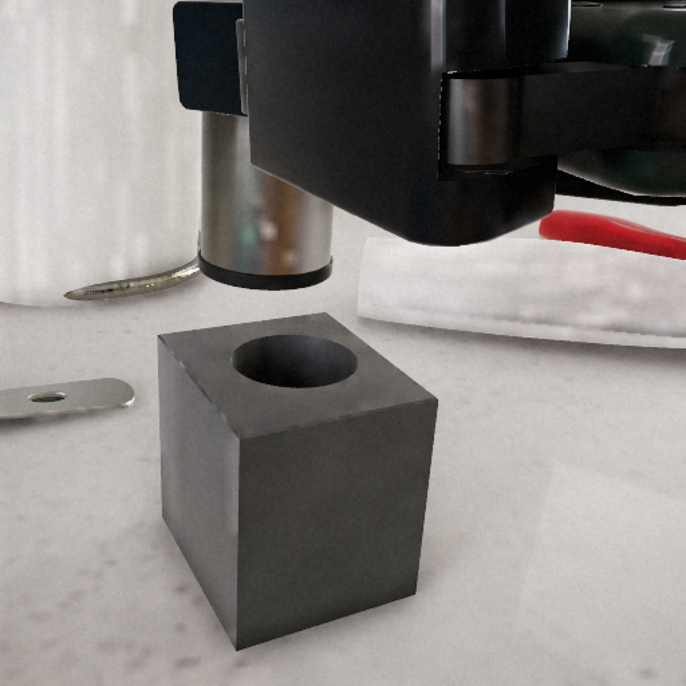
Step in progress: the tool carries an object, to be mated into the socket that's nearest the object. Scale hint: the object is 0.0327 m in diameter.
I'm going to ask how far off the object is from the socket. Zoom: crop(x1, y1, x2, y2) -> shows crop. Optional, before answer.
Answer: crop(60, 140, 400, 480)
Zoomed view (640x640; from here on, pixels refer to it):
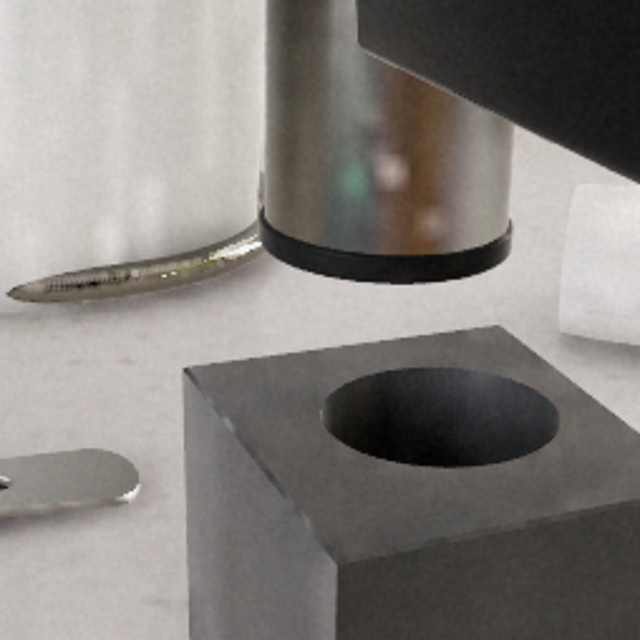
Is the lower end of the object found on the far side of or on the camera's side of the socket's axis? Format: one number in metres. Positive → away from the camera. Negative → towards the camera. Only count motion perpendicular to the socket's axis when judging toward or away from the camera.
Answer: -0.0062
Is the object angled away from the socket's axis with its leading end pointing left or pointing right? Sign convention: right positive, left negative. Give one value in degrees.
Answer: -1
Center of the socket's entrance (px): [441, 414]
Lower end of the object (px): [386, 242]
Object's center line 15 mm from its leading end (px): [390, 130]
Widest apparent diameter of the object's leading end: 253 px
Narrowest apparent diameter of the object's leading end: 80 px
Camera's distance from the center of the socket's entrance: 22.7 cm
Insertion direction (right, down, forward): [-0.06, 0.92, 0.40]
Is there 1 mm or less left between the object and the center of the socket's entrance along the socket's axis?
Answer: No
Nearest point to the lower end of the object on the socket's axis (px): [449, 230]
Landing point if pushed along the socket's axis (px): [381, 431]
